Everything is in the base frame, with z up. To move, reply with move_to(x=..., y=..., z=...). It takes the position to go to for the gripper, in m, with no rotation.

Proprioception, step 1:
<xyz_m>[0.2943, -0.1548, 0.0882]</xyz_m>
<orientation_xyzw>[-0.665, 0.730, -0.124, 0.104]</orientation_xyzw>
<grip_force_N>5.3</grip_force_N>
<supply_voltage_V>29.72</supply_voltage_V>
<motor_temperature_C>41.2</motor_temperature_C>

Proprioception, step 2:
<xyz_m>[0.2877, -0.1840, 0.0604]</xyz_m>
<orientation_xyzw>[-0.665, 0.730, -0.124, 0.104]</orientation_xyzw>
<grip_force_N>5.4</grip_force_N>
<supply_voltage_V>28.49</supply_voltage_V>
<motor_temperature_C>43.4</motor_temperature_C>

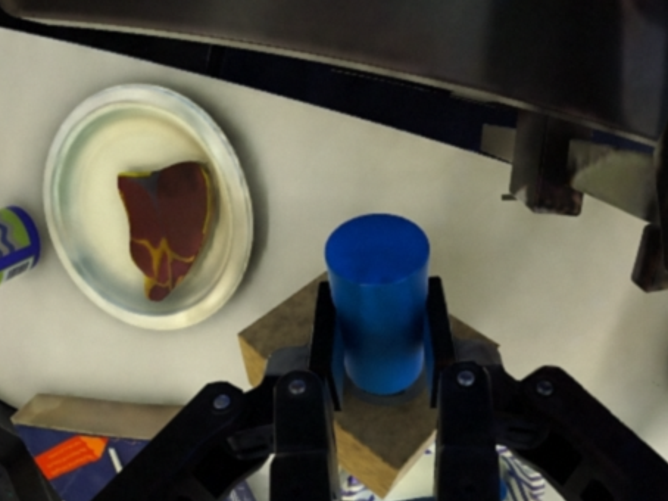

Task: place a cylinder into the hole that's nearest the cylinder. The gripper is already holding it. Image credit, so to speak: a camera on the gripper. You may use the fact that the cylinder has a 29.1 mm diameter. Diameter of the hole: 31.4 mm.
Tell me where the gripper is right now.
[0.2877, -0.1840, 0.0604]
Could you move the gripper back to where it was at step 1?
move_to(x=0.2943, y=-0.1548, z=0.0882)
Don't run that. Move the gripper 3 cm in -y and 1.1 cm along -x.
move_to(x=0.2767, y=-0.2140, z=0.0604)
